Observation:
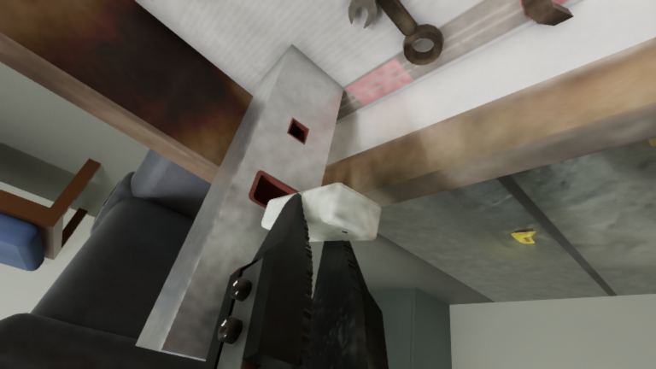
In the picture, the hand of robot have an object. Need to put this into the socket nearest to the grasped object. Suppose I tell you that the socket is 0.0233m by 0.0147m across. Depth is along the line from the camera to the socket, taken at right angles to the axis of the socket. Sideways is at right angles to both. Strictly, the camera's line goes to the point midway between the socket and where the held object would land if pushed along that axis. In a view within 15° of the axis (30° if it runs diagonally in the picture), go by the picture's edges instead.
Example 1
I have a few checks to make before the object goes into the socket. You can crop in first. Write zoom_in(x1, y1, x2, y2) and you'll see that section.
zoom_in(200, 140, 370, 310)
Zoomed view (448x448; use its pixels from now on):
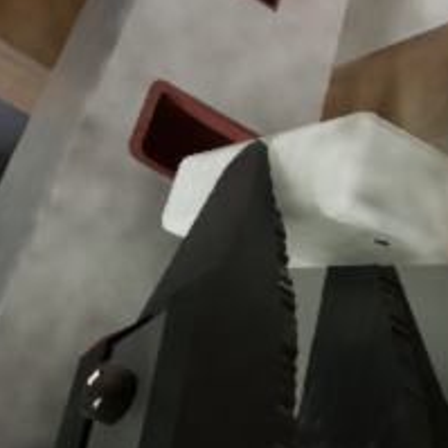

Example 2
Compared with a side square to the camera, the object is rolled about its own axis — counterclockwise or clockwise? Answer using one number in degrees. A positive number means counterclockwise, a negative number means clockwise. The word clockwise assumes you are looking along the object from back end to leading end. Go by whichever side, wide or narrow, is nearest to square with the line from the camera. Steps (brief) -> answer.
Across its leading end, its midline runs from (211, 250) to (233, 178)
Square to the camera, that would run from (227, 251) to (218, 176)
So it's rolled about 27° clockwise
Answer: -27

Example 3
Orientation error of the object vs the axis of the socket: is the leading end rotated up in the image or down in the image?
Up

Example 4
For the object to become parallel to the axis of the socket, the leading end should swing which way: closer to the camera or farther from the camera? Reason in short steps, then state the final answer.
Leading end at (222, 213)
30 mm back along its center line: (331, 199)
If it were straight, that would be at (335, 162)
The difference has a component of 17.8 px closer to the camera
At about 5.18 px/mm, that's 17.8 / 5.18 = 3.4 mm
Its back end leans asin(3.4 / 30) = 7° that way, so its leading end points farther from the camera
Answer: Closer

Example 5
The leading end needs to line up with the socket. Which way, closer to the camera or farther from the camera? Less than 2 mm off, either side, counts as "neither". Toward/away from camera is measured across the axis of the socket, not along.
Farther

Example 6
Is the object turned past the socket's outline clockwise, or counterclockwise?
counterclockwise

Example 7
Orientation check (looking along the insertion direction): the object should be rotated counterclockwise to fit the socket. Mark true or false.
False

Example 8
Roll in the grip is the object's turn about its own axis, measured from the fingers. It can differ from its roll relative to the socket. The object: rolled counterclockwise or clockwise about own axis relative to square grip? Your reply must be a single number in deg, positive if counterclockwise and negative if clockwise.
10

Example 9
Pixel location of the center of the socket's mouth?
(204, 148)

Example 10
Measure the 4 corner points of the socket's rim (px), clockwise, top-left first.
(162, 86), (263, 144), (245, 209), (137, 154)

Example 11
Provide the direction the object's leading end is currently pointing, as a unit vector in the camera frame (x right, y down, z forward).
[-0.62, 0.16, 0.77]

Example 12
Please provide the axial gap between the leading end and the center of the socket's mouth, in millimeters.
9.7

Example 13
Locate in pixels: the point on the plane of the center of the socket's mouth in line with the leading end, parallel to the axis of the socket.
(193, 227)
